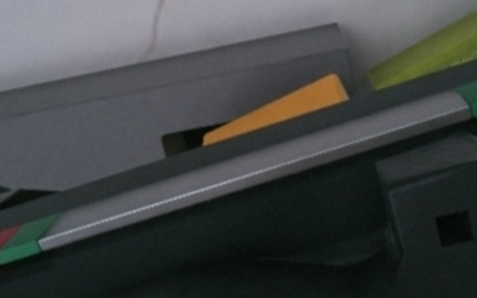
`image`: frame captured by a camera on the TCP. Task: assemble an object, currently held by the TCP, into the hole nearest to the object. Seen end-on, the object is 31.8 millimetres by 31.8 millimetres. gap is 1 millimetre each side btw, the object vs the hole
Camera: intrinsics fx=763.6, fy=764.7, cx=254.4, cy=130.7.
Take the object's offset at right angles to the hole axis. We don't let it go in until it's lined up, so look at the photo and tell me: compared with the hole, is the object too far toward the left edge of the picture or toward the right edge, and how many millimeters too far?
Toward the right edge, 11.3 mm

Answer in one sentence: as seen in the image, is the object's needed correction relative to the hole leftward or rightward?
Its needed correction is leftward.

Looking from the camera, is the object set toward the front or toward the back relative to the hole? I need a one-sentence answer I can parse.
It is set toward the front.

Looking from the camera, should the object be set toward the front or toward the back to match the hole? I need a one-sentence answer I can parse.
It should be set toward the back.

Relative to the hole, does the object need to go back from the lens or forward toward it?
Back from the lens, 8.3 mm.

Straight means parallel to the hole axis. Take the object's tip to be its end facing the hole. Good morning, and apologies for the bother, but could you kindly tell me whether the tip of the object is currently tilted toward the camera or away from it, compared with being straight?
Toward

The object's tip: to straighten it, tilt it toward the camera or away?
Away, by 7°.

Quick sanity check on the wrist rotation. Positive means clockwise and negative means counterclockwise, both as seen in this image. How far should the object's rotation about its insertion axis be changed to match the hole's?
15°
